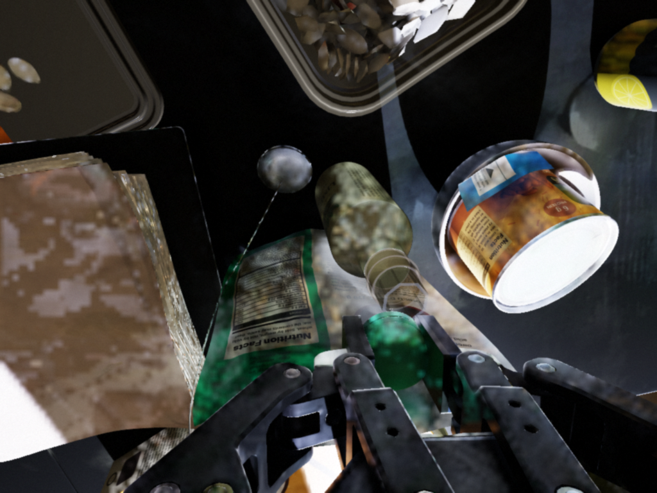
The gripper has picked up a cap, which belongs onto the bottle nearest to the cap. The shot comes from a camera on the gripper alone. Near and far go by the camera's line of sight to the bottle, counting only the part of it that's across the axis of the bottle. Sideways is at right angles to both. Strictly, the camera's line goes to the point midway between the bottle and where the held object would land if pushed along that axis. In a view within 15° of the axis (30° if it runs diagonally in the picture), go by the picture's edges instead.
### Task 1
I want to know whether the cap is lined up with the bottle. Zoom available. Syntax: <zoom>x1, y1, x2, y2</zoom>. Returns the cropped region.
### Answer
<zoom>320, 250, 460, 390</zoom>
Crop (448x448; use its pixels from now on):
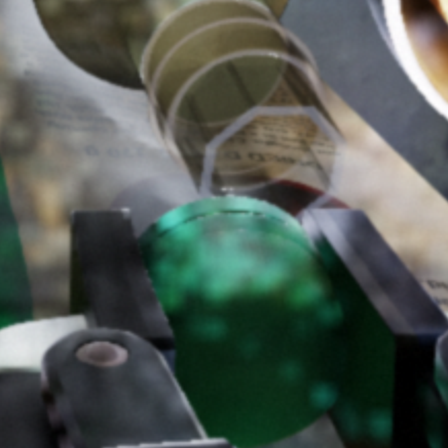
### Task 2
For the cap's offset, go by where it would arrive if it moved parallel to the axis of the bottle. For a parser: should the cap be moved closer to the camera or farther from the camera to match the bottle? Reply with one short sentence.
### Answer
It should be moved closer to the camera.
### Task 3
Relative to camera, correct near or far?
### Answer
Near
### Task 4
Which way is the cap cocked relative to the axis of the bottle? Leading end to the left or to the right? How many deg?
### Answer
4° right
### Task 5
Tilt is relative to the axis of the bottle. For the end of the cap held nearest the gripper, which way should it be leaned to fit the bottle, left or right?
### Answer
right
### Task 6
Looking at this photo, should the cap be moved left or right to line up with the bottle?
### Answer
It should be moved right.
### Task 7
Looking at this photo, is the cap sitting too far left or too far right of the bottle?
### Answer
It's sitting too far left.
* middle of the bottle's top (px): (273, 169)
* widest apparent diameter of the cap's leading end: 198 px
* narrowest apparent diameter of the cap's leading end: 156 px
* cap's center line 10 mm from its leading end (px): (234, 328)
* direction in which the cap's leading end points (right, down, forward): [-0.05, -0.43, 0.90]
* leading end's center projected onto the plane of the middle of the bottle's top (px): (197, 224)
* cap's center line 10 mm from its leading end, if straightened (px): (240, 328)
